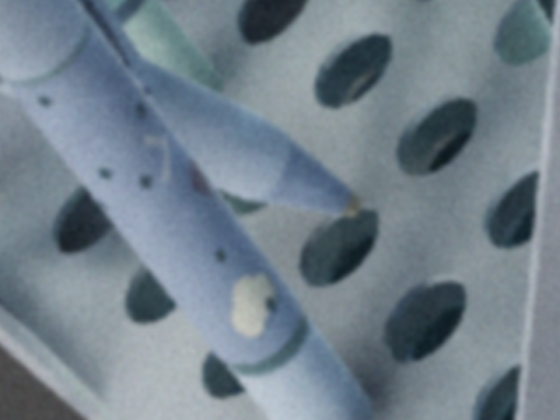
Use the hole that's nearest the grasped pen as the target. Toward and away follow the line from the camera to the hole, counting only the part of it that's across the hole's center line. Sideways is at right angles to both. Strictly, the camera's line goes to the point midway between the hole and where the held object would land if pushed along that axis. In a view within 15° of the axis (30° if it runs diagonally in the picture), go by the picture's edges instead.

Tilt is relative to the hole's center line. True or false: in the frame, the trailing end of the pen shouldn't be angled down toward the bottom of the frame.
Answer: True
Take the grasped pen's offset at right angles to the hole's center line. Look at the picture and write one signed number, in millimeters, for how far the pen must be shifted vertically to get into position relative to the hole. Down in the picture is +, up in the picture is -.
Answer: +4.6 mm
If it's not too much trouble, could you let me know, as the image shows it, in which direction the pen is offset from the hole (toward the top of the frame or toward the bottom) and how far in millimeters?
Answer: Toward the top of the frame, 4.6 mm
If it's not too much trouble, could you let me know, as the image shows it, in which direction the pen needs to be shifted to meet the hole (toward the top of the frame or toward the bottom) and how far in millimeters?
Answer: Toward the bottom of the frame, 4.6 mm
